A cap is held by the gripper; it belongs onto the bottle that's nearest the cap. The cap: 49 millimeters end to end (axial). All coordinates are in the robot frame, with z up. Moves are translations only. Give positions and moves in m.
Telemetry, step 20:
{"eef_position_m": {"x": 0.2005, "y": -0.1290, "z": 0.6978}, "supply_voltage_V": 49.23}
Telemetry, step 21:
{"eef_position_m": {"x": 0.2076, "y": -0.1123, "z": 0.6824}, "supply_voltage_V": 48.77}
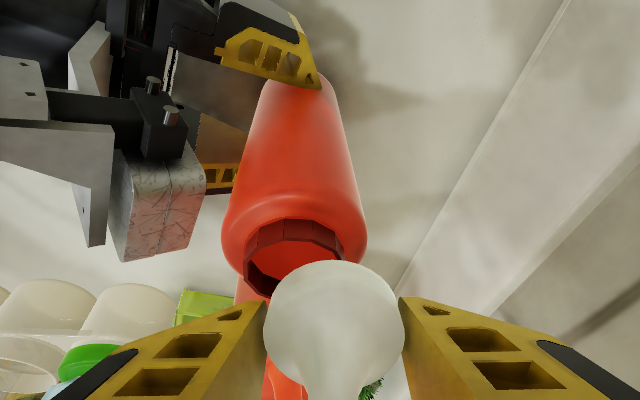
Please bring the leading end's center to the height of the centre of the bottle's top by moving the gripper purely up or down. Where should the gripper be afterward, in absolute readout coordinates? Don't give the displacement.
{"x": 0.2076, "y": -0.1123, "z": 0.6710}

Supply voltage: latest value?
48.77 V
